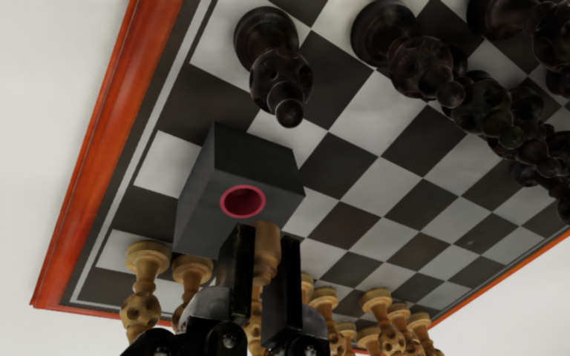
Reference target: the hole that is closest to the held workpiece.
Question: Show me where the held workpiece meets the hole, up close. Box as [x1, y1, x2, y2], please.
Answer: [190, 180, 340, 330]
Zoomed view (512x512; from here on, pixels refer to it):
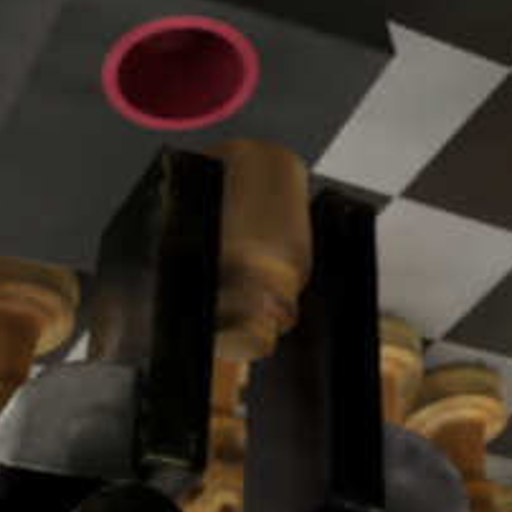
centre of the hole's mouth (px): [181, 75]
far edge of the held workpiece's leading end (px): [252, 202]
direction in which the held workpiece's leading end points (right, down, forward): [-0.01, -0.73, 0.68]
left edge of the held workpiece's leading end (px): [189, 170]
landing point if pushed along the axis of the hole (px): [234, 71]
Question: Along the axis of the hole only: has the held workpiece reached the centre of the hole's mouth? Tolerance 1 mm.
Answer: no
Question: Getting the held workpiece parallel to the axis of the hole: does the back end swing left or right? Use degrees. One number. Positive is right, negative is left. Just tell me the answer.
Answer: 9
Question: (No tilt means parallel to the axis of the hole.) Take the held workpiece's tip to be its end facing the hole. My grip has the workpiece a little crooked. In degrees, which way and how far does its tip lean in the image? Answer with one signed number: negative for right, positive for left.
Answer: -9°
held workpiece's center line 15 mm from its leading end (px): [243, 278]
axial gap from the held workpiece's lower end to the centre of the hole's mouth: 18 mm
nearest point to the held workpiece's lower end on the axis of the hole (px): [190, 174]
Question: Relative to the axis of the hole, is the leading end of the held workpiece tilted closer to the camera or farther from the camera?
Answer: closer
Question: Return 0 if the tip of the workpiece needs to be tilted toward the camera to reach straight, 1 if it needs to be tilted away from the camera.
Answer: 1
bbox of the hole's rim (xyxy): [116, 27, 245, 120]
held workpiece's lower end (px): [248, 169]
